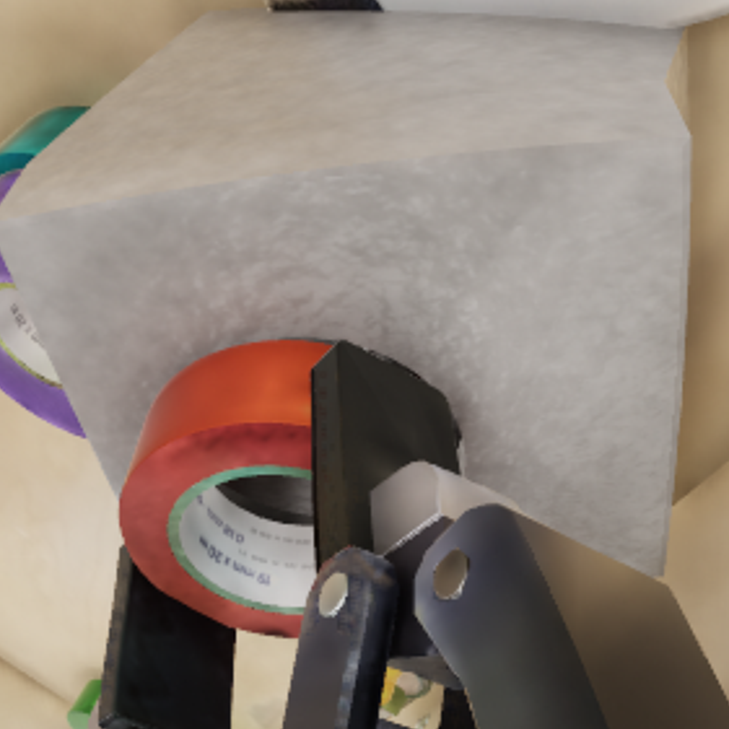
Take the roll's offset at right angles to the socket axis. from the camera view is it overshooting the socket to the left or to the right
to the left
